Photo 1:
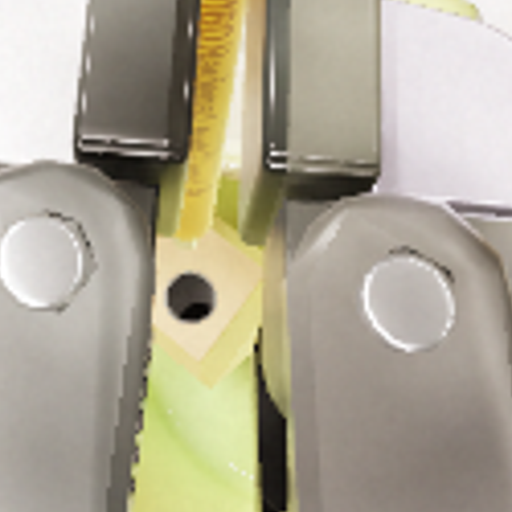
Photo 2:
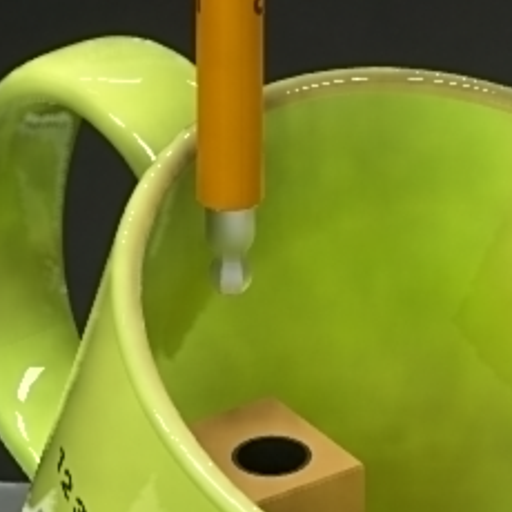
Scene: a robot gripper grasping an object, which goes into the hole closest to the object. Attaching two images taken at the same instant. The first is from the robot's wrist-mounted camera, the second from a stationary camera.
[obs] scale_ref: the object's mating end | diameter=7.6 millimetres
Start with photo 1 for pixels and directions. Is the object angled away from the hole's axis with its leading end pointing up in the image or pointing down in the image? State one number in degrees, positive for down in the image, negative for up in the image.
+1
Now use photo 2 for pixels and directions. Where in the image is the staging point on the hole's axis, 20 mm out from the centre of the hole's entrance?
[268, 308]
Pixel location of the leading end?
[230, 290]
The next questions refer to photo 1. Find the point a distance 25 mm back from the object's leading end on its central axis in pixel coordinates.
[190, 190]
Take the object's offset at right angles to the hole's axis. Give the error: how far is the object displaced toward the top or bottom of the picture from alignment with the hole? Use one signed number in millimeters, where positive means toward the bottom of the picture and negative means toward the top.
-5 mm
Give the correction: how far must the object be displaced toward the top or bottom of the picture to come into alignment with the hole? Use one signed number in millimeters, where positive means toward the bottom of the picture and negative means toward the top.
+5 mm
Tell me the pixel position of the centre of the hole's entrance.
[190, 297]
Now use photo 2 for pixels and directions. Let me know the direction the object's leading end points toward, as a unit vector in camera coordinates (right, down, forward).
[-0.02, 0.92, 0.39]
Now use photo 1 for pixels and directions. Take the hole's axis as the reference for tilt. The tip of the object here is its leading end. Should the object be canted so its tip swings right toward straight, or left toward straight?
Right
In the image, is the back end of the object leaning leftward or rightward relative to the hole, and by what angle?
Rightward, 6°
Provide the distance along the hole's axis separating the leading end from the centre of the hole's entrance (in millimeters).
21
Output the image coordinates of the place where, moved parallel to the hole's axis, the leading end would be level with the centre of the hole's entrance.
[195, 268]
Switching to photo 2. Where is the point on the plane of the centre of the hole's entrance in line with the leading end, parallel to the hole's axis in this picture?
[234, 445]
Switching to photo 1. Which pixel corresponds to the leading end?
[185, 237]
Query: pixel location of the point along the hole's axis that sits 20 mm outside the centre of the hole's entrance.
[180, 270]
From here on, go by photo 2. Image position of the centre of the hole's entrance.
[271, 455]
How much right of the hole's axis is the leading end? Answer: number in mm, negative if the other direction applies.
-4
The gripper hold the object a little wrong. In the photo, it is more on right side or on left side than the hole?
Left side
